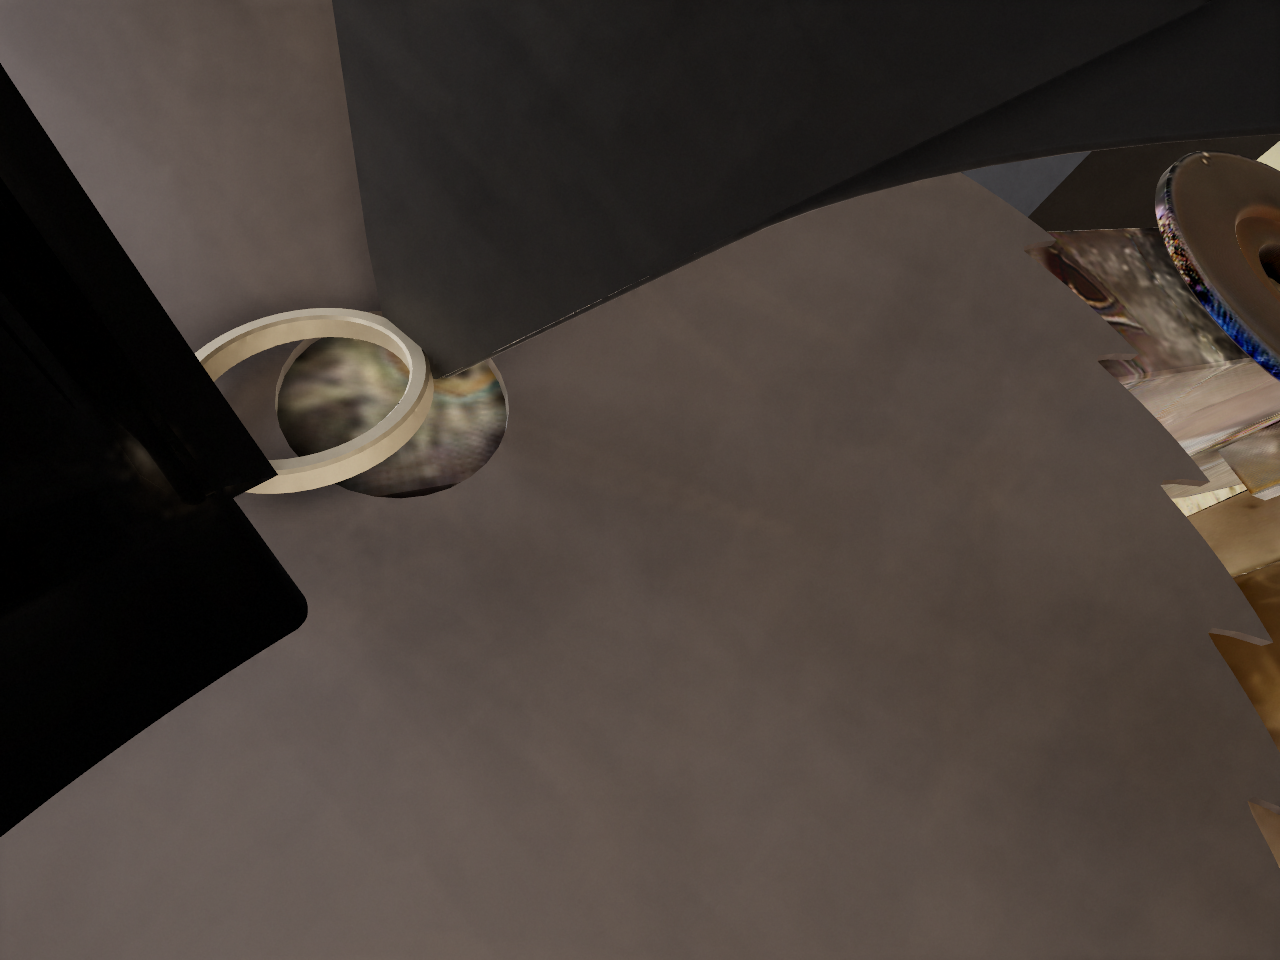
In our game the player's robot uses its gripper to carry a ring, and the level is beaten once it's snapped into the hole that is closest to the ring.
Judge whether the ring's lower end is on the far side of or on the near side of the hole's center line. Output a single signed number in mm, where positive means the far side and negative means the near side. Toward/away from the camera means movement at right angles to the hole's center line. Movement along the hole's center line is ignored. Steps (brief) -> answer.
Bottom at (307, 401), hole at (397, 398)
Gap along the axis ≈ 6.6 mm
Pushed straight in, it lands at (312, 429)
Its miss has a component of 28.1 px to the near side
Scale that way ≈ 6.36 px/mm
Offset = 28.1 / 6.36 = 4.4 mm
So: -4.4
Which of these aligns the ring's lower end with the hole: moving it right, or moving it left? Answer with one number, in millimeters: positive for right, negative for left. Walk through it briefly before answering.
Bottom at (307, 401), hole at (397, 398)
Gap along the axis ≈ 6.6 mm
Pushed straight in, it lands at (312, 429)
Its miss has a component of 87.3 px left
Scale that way ≈ 7.97 px/mm
Offset = 87.3 / 7.97 = 11.0 mm
So: 11.0
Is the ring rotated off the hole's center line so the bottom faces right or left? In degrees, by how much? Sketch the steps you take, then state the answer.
Bottom at (307, 401)
10 mm back along its center line: (280, 335)
If it were straight, that would be at (299, 352)
The difference has a component of 18.5 px left
At about 9.83 px/mm, that's 18.5 / 9.83 = 1.9 mm
Its upper end leans asin(1.9 / 10) = 11° that way, so its bottom points right
So: 11° right
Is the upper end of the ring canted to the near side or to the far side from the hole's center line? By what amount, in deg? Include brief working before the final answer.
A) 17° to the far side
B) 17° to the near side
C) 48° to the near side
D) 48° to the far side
Bottom at (307, 401)
10 mm back along its center line: (280, 335)
If it were straight, that would be at (299, 352)
The difference has a component of 20.9 px to the far side
At about 7.26 px/mm, that's 20.9 / 7.26 = 2.9 mm
Its upper end leans asin(2.9 / 10) = 17° that way, so its bottom points to the near side
So: A
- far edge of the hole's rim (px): (389, 310)
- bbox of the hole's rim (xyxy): [274, 312, 508, 498]
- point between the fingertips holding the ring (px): (316, 405)
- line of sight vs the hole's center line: 33°
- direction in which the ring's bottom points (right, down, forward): [-0.03, 0.67, 0.74]
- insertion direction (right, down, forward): [-0.29, 0.45, 0.84]
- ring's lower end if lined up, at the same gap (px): (398, 370)
